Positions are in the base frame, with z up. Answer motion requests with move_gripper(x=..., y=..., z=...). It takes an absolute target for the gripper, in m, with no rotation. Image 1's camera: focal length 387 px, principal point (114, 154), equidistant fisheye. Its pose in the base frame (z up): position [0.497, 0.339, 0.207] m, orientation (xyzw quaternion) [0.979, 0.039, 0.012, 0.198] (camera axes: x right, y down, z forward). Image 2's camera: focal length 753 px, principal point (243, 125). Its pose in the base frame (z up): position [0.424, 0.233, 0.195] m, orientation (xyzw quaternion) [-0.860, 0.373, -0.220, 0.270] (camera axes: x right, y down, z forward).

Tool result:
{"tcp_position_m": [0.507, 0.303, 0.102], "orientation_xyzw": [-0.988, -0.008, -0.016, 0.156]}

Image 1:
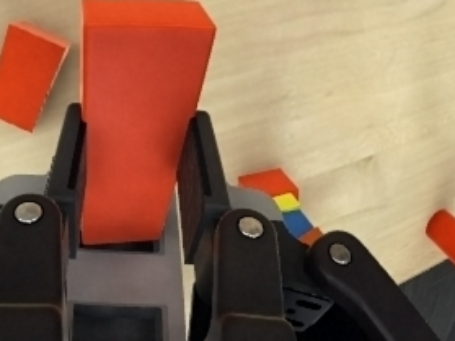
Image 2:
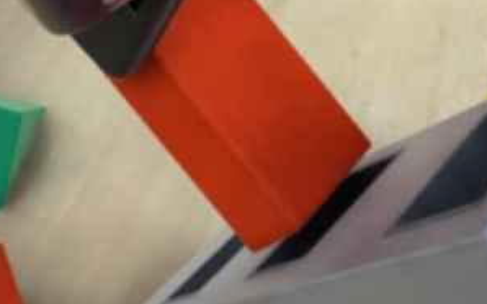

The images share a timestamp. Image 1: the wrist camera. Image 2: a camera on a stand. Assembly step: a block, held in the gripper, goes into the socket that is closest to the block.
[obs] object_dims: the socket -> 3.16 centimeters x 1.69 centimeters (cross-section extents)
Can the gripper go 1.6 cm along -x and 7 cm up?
move_gripper(x=0.491, y=0.303, z=0.172)

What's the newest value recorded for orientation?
[-0.988, -0.008, -0.016, 0.156]
